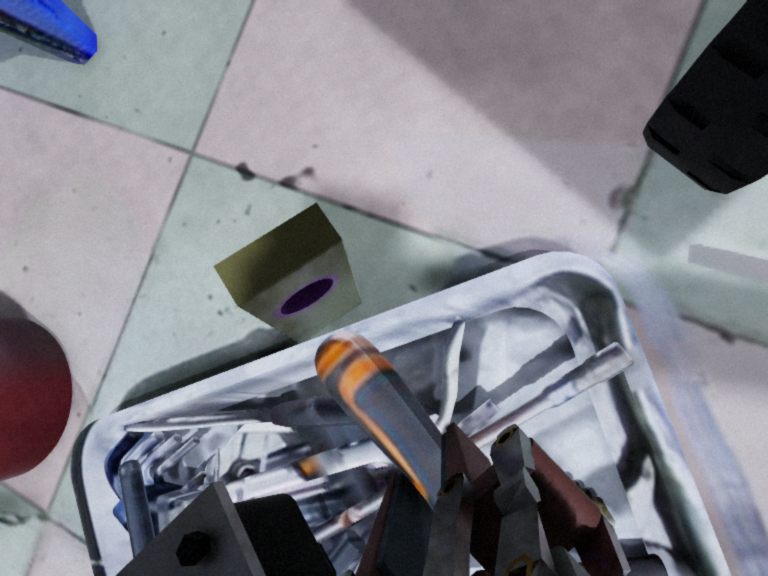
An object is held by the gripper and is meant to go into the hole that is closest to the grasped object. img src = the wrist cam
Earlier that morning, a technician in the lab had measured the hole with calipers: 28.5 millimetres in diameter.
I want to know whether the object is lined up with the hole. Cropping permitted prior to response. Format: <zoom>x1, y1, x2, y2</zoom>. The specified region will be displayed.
<zoom>180, 230, 470, 520</zoom>
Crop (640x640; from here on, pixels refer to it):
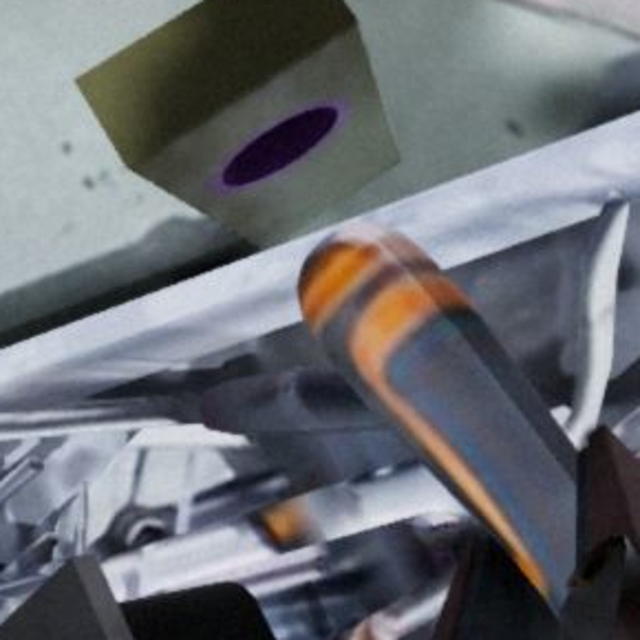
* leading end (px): [326, 242]
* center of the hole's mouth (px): [281, 147]
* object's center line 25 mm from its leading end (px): [405, 337]
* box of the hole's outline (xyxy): [222, 106, 338, 186]
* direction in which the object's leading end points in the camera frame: [-0.65, -0.71, 0.27]
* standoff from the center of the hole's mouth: 0.0244 m
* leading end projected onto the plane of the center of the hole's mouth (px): [264, 145]
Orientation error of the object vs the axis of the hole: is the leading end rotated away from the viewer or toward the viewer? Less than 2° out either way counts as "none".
away
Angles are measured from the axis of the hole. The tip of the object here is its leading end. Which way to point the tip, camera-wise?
Toward the camera.
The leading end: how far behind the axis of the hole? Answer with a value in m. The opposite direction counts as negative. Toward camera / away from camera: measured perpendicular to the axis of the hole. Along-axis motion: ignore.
-0.0074
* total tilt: 8.0°
